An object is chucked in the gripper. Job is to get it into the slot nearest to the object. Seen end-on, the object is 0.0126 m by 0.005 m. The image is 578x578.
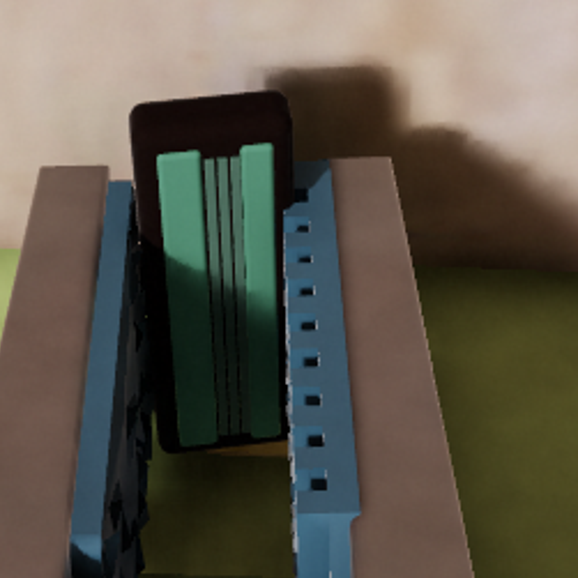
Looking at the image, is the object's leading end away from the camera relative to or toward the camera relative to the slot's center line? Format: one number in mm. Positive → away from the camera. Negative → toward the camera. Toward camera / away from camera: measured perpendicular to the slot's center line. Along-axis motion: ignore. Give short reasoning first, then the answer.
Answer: Leading end at (226, 432), slot at (265, 424)
Gap along the axis ≈ 3.4 mm
Pushed straight in, it lands at (224, 450)
Its miss has a component of 32.6 px toward the camera
Scale that way ≈ 9.65 px/mm
Offset = 32.6 / 9.65 = 3.4 mm
Answer: -3.4

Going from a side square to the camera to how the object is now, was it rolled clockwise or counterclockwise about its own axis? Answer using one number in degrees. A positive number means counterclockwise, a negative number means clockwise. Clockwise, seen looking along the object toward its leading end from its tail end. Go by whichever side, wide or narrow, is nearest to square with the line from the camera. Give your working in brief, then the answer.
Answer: Across its leading end, its midline runs from (157, 440) to (295, 424)
Square to the camera, that would run from (157, 436) to (295, 428)
So it's rolled about 4° counterclockwise
Answer: 4

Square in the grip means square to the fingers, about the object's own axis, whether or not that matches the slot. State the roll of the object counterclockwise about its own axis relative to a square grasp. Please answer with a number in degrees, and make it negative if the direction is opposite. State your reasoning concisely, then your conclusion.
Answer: Across its leading end, its midline runs from (157, 440) to (295, 424)
Square in the fingers, that would run from (157, 434) to (296, 430)
So it's rolled about 6° counterclockwise
Answer: 6

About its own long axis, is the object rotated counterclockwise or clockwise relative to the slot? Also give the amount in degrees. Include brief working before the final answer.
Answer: Across its leading end, its midline runs from (157, 440) to (295, 424)
Matched to the slot, that would run from (157, 433) to (296, 430)
So it's rolled about 6° counterclockwise
Answer: Counterclockwise, 6°

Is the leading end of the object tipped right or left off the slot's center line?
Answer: Right

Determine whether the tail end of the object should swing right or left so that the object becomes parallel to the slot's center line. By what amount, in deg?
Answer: Right, 7°

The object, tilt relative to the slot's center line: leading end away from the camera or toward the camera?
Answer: Toward

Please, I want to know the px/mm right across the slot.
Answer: 10.7

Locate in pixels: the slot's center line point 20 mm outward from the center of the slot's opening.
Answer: (284, 306)

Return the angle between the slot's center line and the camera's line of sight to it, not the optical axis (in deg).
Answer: 30°

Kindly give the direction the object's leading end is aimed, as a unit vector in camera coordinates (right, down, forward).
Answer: [0.02, 0.77, 0.64]

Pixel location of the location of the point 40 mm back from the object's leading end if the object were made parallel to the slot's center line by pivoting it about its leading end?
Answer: (263, 164)
